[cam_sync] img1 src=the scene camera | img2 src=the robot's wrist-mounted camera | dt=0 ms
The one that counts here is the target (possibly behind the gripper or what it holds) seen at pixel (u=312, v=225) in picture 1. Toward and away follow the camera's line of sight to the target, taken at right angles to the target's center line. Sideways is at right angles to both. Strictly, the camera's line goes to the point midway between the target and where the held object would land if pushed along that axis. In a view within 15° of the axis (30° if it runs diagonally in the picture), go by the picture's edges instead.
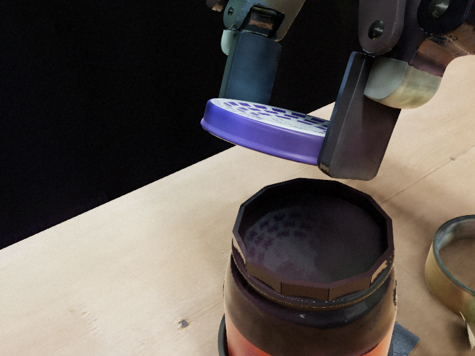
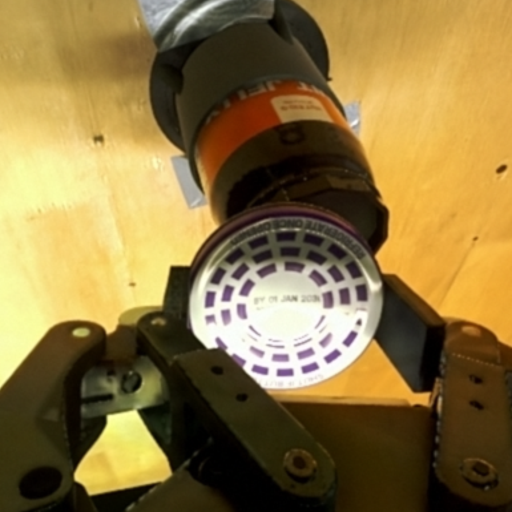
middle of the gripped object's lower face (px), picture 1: (286, 142)
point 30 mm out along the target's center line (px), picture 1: (316, 159)
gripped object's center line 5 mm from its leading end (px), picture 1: (289, 129)
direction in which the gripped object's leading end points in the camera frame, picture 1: [-0.22, 0.94, 0.25]
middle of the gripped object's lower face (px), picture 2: (281, 295)
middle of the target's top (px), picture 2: (316, 247)
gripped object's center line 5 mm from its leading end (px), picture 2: (283, 302)
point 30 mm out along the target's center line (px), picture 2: (346, 308)
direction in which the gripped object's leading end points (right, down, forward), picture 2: [0.00, -0.34, 0.94]
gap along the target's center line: 23.9 mm
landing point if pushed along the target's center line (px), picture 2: (262, 246)
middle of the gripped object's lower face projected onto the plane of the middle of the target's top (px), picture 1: (285, 191)

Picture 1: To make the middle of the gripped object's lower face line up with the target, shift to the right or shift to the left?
right

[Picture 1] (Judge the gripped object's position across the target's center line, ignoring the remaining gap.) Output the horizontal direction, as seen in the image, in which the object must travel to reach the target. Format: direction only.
right

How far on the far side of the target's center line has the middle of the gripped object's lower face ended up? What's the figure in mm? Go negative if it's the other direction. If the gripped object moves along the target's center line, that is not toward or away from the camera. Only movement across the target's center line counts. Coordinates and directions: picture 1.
+19.5

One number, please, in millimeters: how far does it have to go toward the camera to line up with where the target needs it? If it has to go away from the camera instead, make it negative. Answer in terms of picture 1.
+19.5 mm

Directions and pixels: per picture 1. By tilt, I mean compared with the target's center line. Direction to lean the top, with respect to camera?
Toward the camera.

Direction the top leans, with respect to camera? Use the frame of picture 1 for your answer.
Away from the camera.

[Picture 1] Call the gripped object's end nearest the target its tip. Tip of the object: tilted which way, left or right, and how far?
13° to the left
